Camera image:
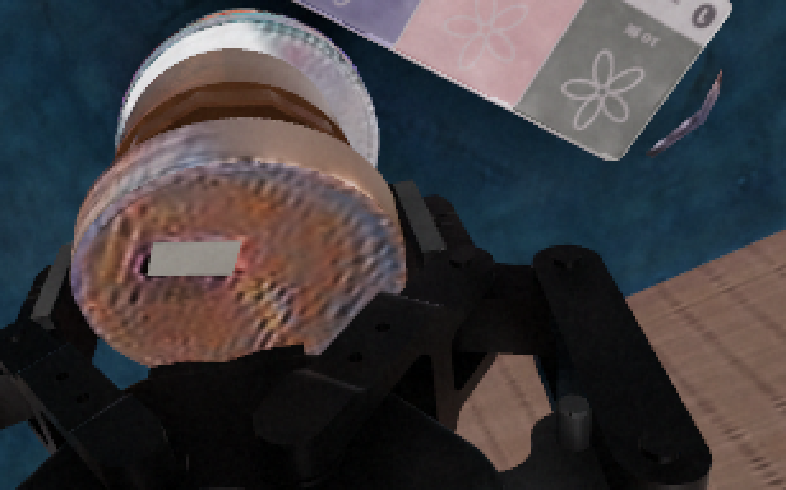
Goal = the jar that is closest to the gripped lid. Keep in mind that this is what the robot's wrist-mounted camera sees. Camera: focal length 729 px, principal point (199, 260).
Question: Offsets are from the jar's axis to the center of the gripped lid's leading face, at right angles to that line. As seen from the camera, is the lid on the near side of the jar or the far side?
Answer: near
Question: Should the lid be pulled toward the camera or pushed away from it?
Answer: pushed
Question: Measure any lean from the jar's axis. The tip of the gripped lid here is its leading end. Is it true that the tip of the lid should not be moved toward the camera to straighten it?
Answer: Yes
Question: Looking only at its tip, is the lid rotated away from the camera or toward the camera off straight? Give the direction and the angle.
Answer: Toward the camera, 21°
